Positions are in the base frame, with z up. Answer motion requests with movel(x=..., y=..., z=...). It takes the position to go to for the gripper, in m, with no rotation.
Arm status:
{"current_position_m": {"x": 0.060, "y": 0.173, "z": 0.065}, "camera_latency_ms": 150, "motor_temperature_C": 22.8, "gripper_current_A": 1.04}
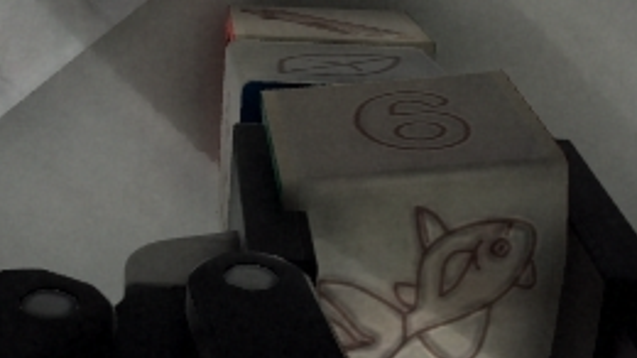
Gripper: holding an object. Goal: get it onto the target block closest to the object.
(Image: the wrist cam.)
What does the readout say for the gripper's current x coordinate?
0.060
